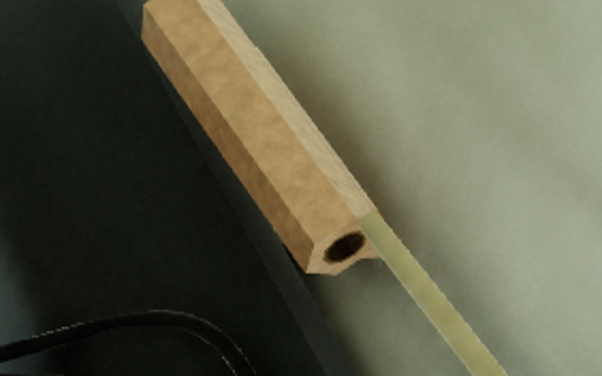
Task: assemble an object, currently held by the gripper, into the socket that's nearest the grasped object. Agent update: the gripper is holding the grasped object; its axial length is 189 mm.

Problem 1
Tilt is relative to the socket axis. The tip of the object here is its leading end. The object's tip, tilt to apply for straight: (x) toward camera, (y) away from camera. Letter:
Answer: x
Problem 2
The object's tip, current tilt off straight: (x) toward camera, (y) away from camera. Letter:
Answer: y
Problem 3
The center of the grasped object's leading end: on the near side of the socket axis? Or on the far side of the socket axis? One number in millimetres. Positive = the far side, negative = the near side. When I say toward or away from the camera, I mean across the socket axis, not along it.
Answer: -4.9
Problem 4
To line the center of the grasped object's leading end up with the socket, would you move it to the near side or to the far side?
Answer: far side
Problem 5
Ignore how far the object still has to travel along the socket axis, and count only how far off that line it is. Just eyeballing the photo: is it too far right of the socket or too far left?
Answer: It's too far right.
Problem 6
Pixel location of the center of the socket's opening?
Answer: (345, 247)
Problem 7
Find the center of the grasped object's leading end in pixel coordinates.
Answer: (368, 220)
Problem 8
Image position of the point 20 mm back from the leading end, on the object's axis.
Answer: (430, 299)
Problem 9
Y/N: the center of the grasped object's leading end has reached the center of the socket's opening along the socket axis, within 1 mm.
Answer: yes
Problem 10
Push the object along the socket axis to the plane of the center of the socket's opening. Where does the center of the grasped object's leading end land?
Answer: (366, 217)
